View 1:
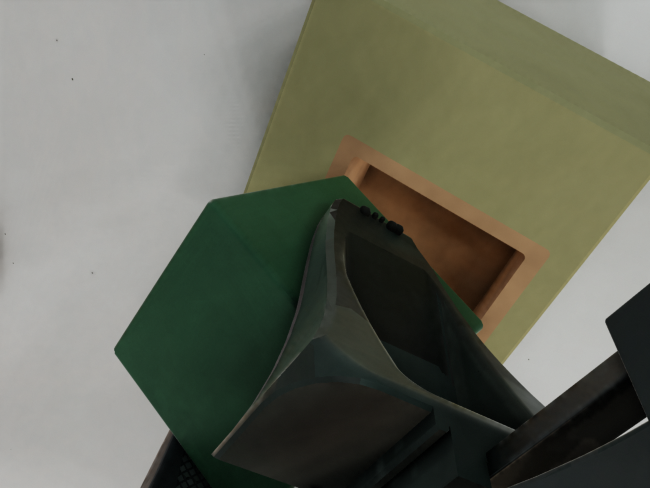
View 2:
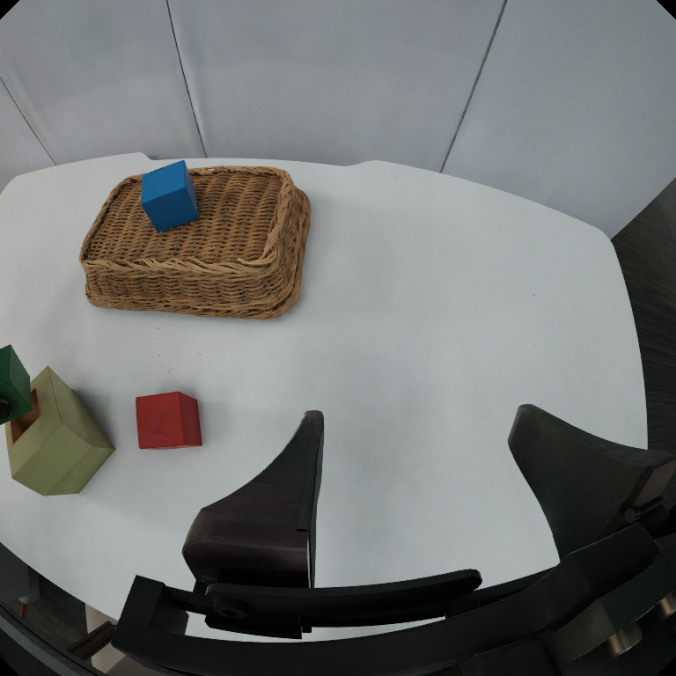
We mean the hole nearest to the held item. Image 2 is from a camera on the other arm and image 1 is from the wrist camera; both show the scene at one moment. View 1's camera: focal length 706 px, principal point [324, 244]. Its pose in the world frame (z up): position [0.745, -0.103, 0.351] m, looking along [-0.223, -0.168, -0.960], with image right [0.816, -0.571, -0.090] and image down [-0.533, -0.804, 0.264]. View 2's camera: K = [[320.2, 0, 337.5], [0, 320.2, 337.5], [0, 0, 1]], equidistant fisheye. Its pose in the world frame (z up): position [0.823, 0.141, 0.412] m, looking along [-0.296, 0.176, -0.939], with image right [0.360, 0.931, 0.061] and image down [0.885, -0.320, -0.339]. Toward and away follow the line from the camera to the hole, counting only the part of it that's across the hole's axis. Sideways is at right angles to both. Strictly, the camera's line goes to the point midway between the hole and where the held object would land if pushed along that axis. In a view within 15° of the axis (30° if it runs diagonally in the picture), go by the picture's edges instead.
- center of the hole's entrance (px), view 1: [397, 274]
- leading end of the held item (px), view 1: [355, 309]
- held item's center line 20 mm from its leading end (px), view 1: [310, 332]
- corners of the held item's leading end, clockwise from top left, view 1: [346, 171], [487, 324], [363, 438], [249, 298]
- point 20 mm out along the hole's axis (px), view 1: [371, 313]
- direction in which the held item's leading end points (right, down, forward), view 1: [0.56, -0.18, 0.81]
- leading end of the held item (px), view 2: [13, 400]
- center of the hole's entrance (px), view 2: [24, 414]
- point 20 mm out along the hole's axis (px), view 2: [11, 404]
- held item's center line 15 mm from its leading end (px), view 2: [6, 391]
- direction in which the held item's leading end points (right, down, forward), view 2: [-0.20, 0.73, 0.66]
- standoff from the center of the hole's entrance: 20.5 mm
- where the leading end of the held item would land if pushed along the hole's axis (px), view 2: [25, 411]
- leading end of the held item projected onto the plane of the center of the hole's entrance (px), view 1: [383, 270]

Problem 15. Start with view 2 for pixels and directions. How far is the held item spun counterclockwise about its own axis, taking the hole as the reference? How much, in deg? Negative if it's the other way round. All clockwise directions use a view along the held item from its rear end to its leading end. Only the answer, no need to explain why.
-9

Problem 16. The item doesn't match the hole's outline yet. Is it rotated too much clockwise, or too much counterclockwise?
It's rotated too much clockwise.

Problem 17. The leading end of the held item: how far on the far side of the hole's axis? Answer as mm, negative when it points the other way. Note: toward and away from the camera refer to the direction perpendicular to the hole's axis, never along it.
-0.4

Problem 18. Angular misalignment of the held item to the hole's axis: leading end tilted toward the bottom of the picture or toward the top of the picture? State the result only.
down

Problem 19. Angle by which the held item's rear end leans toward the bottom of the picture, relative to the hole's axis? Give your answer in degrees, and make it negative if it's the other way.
-9

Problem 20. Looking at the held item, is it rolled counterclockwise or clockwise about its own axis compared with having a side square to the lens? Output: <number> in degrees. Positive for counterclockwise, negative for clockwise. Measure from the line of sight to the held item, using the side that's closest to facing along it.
-29

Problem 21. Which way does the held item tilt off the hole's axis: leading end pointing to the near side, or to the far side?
far side

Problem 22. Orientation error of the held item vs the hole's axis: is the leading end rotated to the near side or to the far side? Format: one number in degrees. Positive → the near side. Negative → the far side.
-15

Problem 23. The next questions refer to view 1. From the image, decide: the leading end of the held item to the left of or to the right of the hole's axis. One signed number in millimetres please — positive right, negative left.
-3.8
